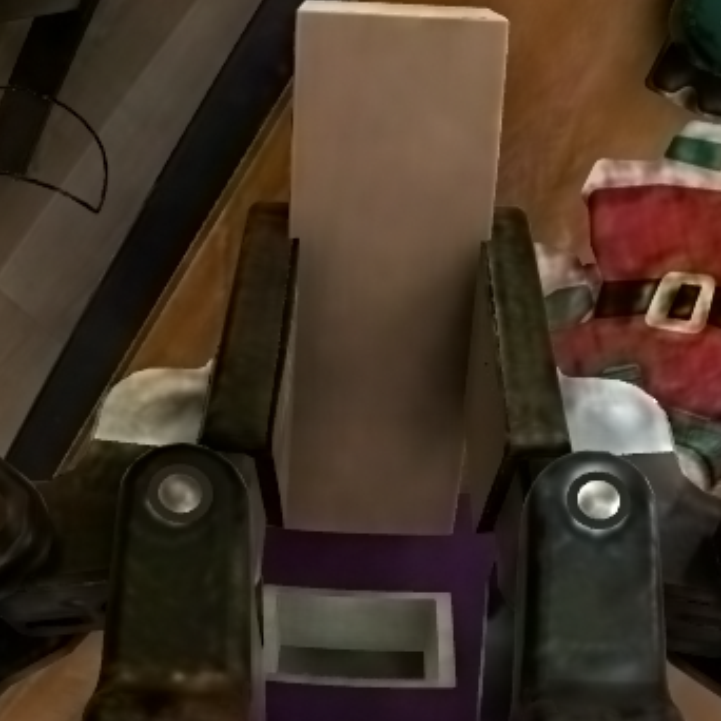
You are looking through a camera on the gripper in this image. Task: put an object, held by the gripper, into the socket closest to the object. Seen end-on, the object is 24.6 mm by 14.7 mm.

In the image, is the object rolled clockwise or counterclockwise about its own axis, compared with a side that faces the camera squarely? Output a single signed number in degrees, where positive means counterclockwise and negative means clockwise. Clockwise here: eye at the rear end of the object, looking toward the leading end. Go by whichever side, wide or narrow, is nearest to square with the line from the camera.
3
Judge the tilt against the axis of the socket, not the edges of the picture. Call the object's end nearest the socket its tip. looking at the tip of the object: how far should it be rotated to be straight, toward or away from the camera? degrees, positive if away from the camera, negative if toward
+11°
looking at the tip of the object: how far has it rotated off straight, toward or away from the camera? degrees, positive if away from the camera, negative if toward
-11°
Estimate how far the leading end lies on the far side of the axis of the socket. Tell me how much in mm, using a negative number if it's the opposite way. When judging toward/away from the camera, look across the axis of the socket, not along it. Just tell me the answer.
14.6
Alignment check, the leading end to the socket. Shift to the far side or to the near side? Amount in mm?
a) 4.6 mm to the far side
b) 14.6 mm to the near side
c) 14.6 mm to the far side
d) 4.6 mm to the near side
b
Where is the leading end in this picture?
x=367, y=503
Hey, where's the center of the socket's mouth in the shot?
x=355, y=636
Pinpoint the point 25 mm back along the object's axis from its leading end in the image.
x=377, y=370
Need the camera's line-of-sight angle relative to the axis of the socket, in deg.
29
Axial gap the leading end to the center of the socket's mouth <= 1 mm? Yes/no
No
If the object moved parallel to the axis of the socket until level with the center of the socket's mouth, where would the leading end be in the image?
x=362, y=566
